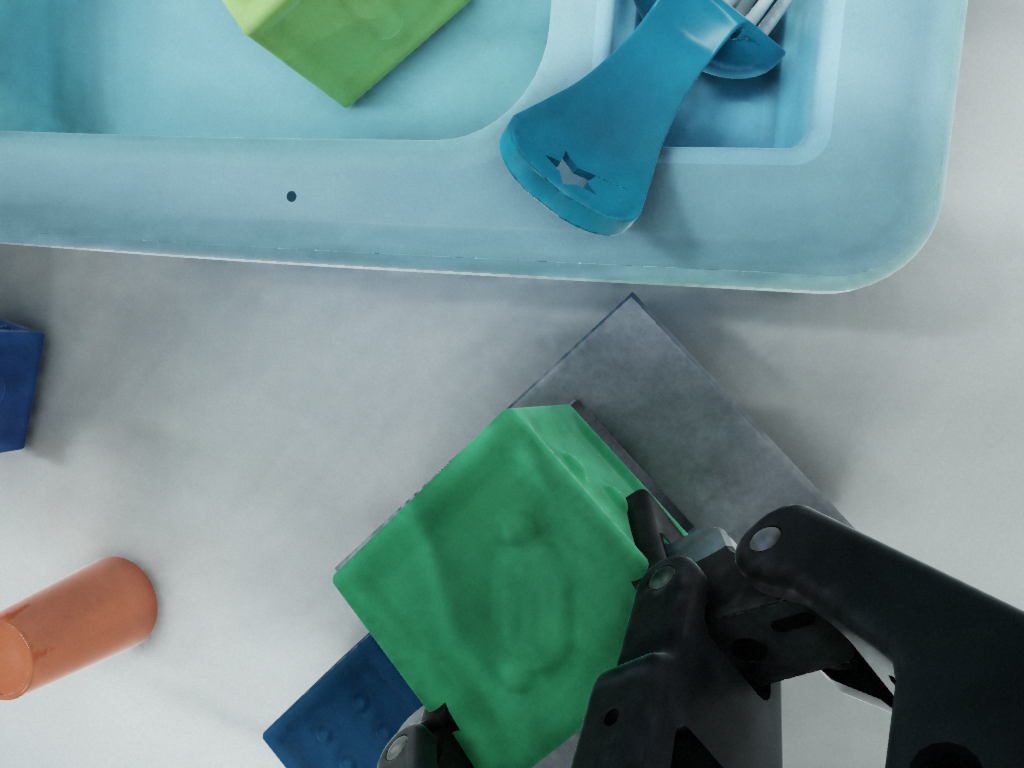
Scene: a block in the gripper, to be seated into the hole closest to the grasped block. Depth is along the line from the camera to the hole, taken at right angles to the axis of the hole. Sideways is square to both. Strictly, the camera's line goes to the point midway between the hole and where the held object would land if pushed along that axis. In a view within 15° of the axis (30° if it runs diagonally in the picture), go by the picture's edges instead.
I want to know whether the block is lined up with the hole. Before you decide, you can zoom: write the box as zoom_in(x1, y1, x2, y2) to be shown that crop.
zoom_in(310, 248, 830, 768)
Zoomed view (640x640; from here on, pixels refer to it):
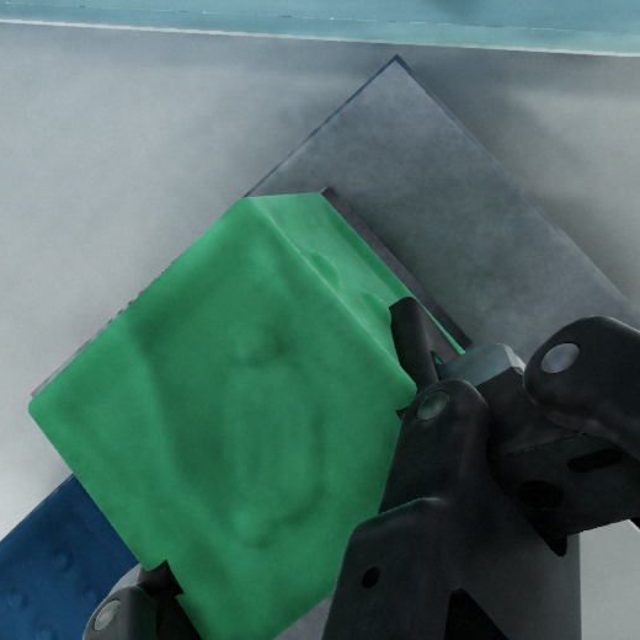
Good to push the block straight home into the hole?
Not yet. Tilt the block's back end 6° to the right, pivoting on its leading end. Shift the block 1 mm to the right. Then guide it straight in.
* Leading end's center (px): (311, 363)
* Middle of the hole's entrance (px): (319, 351)
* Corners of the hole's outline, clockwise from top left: (159, 335), (328, 182), (496, 369), (312, 514)
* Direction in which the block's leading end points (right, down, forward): [0.30, 0.01, 0.95]
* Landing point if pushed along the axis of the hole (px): (317, 351)
